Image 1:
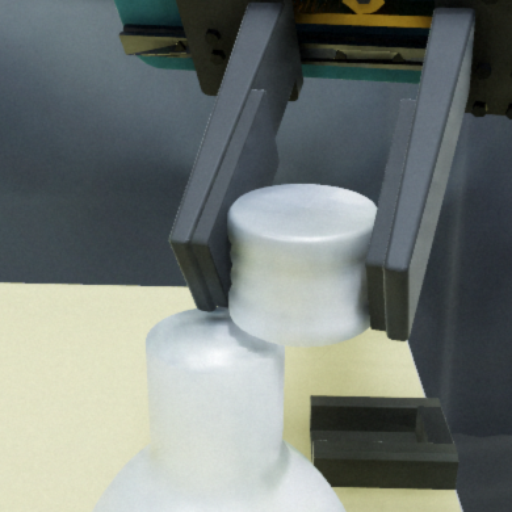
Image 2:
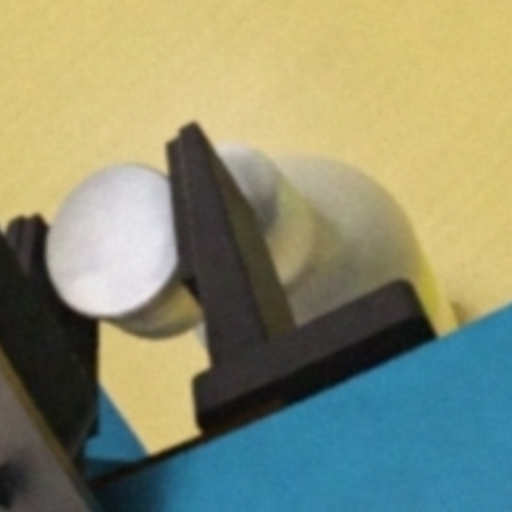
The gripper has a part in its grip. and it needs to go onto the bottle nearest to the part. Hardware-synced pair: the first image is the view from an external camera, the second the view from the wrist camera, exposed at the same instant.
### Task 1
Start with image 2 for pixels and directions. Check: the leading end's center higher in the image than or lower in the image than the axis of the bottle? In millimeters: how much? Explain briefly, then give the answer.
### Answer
Leading end at (164, 270), bottle at (221, 204)
Gap along the axis ≈ 3.6 mm
Pushed straight on, it lands at (171, 274)
Its miss has a component of 64.3 px toward the bottom of the picture
Scale that way ≈ 4.74 px/mm
Offset = 64.3 / 4.74 = 13.6 mm
So: 13.6 mm lower

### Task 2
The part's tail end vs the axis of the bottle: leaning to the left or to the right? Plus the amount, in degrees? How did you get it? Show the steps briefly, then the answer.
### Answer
Leading end at (164, 270)
20 mm back along its center line: (118, 240)
If it were straight, that would be at (119, 243)
The difference has a component of 1.1 px to the left
At about 5.05 px/mm, that's 1.1 / 5.05 = 0.2 mm
Its tail end leans asin(0.2 / 20) = 1° that way, so its leading end points to the right
So: 1° left

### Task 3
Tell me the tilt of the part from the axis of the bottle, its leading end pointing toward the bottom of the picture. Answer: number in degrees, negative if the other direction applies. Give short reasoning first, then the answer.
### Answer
Leading end at (164, 270)
20 mm back along its center line: (118, 240)
If it were straight, that would be at (119, 243)
The difference has a component of 2.8 px toward the top of the picture
At about 5.39 px/mm, that's 2.8 / 5.39 = 0.5 mm
Its tail end leans asin(0.5 / 20) = 1° that way, so its leading end points toward the bottom of the picture
So: 1
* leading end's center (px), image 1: (302, 312)
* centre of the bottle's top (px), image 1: (215, 338)
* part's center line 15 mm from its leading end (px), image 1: (303, 243)
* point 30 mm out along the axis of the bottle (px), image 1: (214, 191)
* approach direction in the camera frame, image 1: [-0.01, 0.94, 0.33]
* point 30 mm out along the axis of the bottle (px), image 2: (161, 151)
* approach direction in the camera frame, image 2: [0.36, 0.31, 0.88]
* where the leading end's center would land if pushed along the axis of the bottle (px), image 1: (301, 329)

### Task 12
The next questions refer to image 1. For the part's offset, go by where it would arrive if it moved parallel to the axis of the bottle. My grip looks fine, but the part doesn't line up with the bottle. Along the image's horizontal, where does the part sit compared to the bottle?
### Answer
To the right of it.
